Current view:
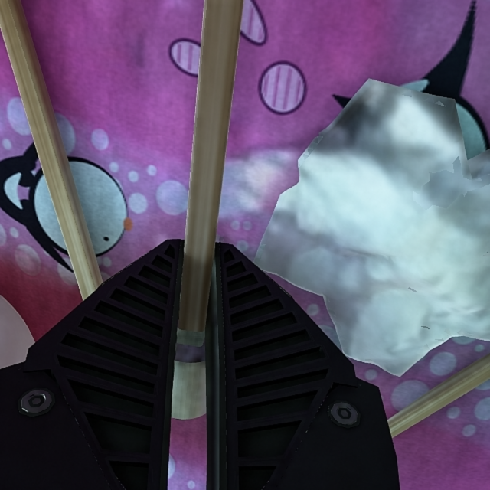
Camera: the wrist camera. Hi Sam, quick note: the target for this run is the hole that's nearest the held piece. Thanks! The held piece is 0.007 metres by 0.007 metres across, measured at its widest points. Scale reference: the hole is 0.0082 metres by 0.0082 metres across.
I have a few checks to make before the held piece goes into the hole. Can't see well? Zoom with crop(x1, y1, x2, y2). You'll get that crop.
crop(120, 240, 250, 370)
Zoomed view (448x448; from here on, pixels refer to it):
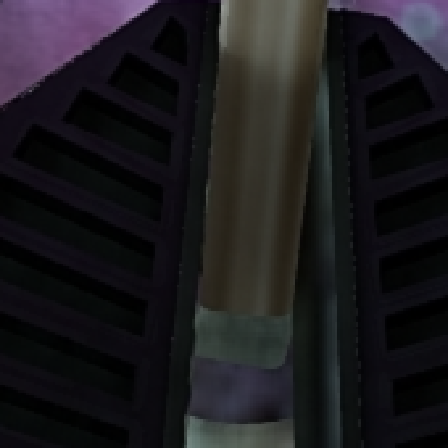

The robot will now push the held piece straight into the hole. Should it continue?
Not yet. Roll the held piece 6 degrees clockwise, as seen from its rear end. Then push it straight in.
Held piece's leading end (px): (246, 301)
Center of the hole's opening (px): (238, 324)
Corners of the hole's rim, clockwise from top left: (197, 278), (300, 297), (282, 371), (174, 352)
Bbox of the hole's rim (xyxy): [174, 278, 300, 371]
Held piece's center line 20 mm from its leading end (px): (267, 94)
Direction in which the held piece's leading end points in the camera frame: [-0.13, 0.81, 0.57]
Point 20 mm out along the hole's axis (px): (260, 119)
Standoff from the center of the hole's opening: 2 mm
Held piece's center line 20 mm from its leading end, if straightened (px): (268, 92)
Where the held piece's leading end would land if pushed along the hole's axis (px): (243, 323)
